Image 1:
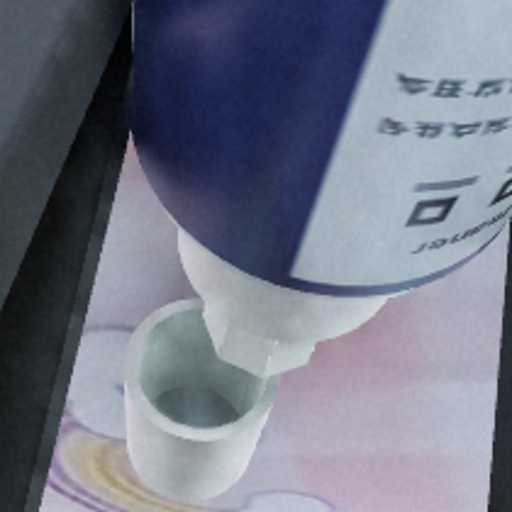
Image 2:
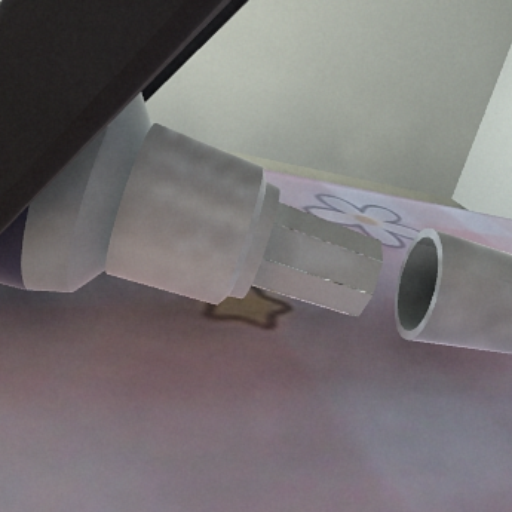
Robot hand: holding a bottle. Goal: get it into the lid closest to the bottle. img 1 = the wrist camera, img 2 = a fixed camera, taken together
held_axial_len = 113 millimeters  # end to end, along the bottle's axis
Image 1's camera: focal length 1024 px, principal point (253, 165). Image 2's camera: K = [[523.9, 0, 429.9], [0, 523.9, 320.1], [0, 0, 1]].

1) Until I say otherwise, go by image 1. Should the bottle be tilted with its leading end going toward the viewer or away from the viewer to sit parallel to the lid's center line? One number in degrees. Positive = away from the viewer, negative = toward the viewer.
-7
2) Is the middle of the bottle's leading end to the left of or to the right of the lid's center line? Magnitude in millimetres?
right, 6 mm
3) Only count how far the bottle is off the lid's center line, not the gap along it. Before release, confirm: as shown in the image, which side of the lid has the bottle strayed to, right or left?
Right
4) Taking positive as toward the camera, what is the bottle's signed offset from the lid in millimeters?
-4 mm
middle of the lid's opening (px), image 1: (203, 366)
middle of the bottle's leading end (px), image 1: (263, 319)
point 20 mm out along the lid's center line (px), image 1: (218, 277)
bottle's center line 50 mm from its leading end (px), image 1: (350, 59)
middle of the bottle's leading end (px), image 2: (364, 278)
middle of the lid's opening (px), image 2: (416, 283)
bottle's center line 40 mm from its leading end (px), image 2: (94, 185)
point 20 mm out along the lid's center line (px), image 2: (291, 255)
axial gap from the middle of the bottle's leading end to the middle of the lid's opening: 7 mm
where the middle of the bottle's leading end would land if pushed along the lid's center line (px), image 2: (400, 286)
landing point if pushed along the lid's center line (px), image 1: (256, 345)
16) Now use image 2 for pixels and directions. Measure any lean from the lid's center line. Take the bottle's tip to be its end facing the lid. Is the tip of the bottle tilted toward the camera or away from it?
away
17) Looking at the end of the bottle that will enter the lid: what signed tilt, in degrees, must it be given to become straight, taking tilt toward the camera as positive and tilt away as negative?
2°
